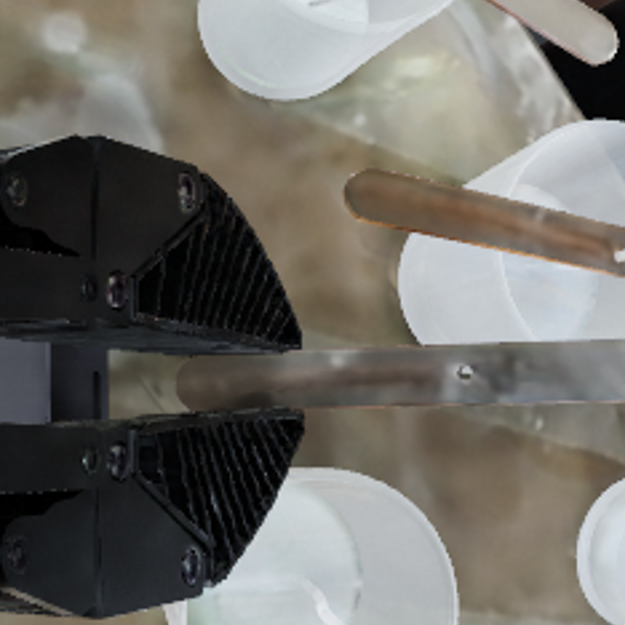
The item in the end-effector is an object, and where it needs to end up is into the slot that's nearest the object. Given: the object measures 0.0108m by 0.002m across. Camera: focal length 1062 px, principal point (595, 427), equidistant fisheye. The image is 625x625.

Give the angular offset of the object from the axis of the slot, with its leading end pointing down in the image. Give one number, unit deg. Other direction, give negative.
1
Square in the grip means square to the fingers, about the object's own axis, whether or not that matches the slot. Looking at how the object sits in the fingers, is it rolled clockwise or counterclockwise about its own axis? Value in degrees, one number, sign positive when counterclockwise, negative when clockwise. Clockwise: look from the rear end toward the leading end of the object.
-1
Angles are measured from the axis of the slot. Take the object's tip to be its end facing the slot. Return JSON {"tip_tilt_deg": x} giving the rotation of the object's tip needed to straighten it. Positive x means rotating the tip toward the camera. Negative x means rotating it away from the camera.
{"tip_tilt_deg": 6}
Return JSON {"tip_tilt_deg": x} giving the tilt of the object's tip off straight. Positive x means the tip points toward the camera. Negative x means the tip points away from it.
{"tip_tilt_deg": -6}
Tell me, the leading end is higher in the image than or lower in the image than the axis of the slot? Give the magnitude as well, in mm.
3 mm higher
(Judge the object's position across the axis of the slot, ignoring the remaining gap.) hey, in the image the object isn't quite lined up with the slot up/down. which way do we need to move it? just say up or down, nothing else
down
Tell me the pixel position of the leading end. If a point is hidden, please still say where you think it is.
(176, 384)
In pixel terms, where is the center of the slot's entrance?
(96, 403)
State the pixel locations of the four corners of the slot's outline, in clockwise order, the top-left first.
(92, 371), (100, 372), (101, 434), (93, 435)
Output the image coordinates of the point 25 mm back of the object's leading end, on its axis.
(296, 380)
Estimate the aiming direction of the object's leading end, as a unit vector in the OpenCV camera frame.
[-0.99, 0.02, 0.10]
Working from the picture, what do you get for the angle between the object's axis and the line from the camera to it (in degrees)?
62
